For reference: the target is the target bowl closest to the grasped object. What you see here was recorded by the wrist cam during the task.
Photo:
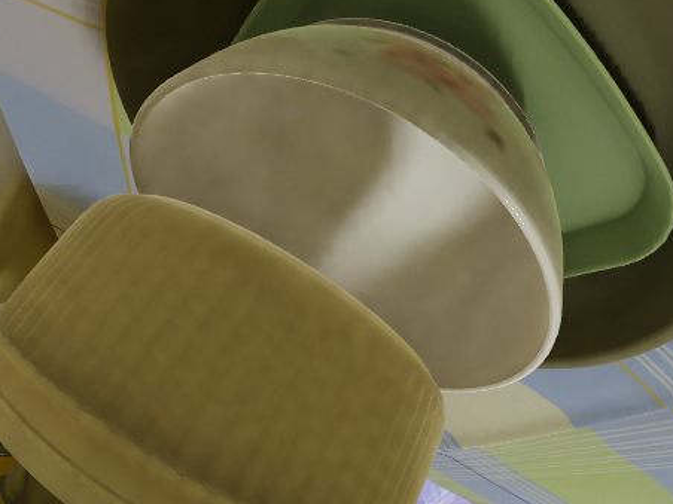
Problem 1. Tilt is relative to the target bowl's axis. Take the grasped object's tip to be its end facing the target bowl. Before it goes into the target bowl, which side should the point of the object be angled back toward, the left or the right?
It should be angled back toward the left.

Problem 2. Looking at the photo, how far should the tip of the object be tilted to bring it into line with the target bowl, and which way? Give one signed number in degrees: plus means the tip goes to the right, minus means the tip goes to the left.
-2°

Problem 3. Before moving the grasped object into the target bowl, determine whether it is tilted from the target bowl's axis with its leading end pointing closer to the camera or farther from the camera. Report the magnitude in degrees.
Closer, 11°

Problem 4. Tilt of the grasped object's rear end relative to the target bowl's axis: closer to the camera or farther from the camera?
Farther

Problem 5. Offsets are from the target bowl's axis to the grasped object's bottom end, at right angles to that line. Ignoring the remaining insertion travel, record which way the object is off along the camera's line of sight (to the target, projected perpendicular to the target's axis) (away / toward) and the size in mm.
Away, 5.8 mm

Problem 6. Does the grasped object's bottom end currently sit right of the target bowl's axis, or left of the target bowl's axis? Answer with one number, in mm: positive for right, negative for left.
-5.4

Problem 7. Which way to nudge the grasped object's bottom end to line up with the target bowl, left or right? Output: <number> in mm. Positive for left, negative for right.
-5.4
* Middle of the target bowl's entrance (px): (320, 268)
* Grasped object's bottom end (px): (276, 303)
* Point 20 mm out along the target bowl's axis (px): (285, 330)
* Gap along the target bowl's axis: 12.7 mm
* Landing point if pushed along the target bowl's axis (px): (298, 266)
